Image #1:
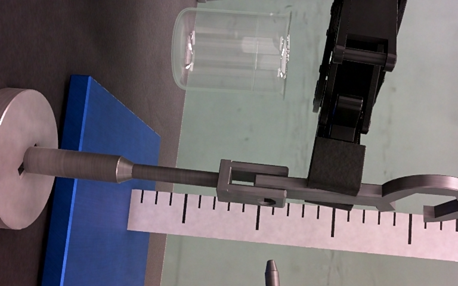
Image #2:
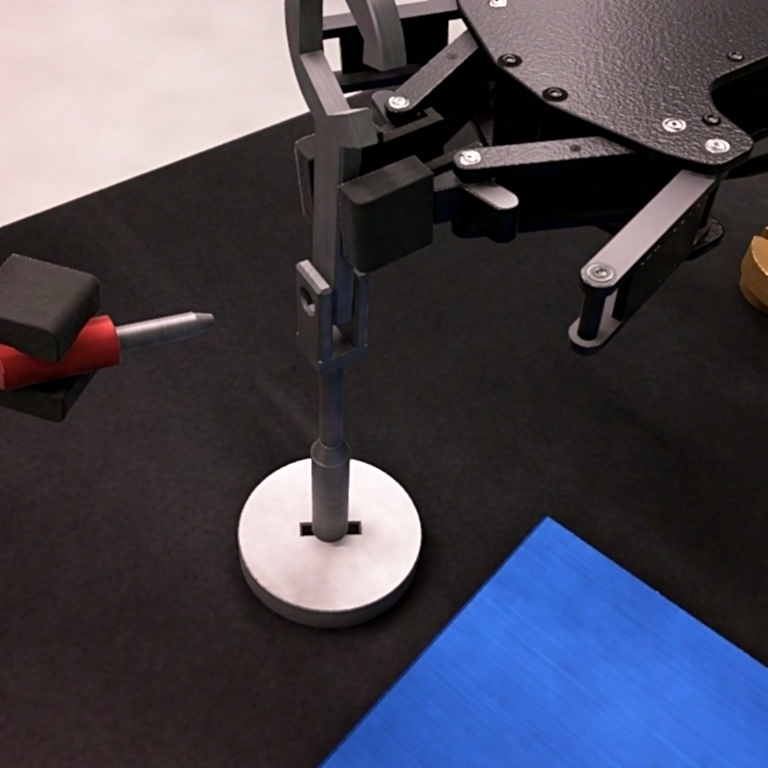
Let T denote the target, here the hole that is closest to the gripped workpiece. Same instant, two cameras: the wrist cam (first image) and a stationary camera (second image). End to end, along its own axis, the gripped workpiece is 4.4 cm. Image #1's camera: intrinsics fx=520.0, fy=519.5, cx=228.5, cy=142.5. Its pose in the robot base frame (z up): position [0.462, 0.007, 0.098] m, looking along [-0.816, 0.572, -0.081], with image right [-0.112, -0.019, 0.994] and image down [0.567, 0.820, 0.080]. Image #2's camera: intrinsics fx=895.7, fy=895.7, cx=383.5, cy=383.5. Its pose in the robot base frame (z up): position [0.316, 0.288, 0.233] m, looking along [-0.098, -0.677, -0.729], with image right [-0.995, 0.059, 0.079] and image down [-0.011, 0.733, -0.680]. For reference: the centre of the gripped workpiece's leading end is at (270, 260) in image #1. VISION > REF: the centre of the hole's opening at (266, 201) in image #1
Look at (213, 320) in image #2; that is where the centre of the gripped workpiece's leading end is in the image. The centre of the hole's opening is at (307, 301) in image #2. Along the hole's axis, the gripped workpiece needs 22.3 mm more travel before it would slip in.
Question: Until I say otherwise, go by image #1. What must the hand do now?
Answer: Swing the gripped workpiece's back end 10.3° left, pivoting on its leading end. Move the gripped workpiece 4 mm left. Then guide it straight in.
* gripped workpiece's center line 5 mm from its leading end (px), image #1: (271, 274)
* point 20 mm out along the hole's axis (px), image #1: (261, 253)
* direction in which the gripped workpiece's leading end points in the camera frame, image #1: [-0.04, -0.89, 0.46]
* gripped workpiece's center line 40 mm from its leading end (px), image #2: (16, 360)
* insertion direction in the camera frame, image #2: [0.86, -0.35, 0.38]
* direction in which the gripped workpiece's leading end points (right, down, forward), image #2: [0.83, -0.23, 0.51]
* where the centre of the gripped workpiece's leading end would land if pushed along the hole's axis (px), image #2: (306, 287)
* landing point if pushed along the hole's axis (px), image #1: (276, 202)
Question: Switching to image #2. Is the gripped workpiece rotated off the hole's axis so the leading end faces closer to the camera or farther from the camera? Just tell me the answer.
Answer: farther
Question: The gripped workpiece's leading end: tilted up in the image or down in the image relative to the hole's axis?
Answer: down
